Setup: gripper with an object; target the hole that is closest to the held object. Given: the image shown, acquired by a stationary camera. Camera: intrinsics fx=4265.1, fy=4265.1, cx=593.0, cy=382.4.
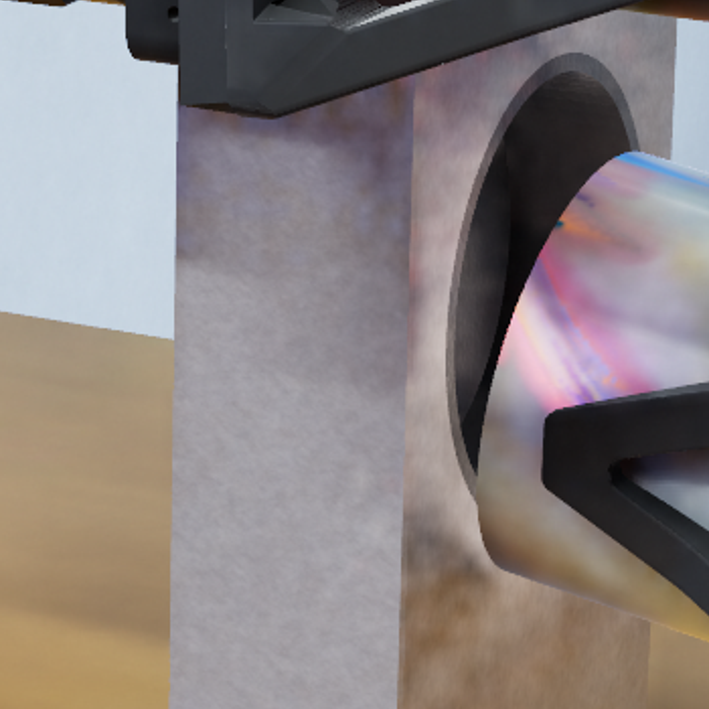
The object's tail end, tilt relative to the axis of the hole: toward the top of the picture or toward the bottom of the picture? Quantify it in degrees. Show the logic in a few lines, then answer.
Leading end at [577, 363]
10 mm back along its center line: [625, 378]
If it were straight, that would be at [625, 370]
The difference has a component of 8.2 px toward the bottom of the picture
At about 5.26 px/mm, that's 8.2 / 5.26 = 1.6 mm
Its tail end leans asin(1.6 / 10) = 9° that way, so its leading end points toward the top of the picture
So: down, 9°

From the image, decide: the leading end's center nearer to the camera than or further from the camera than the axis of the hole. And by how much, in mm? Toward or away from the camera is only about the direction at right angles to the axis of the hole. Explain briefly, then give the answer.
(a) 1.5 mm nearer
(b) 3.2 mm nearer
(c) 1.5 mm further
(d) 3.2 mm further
Leading end at [577, 363], hole at [550, 291]
Gap along the axis ≈ 7.2 mm
Pushed straight in, it lands at [543, 357]
Its miss has a component of 3.1 px further from the camera
Scale that way ≈ 2.05 px/mm
Offset = 3.1 / 2.05 = 1.5 mm
So: c

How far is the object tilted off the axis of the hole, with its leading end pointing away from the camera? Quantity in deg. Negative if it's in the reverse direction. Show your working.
If it were straight, the object would be seen about 67° from end-on
It's seen about 71° from end-on
Its tail end leans 71 - 67 = 4° further from the camera, so its leading end points nearer to the camera
So: -4

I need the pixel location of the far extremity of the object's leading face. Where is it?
[648, 370]

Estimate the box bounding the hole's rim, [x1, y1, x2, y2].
[454, 71, 638, 510]

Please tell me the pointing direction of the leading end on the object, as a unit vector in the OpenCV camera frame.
[-0.90, -0.30, 0.33]

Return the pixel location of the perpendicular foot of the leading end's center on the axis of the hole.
[584, 296]
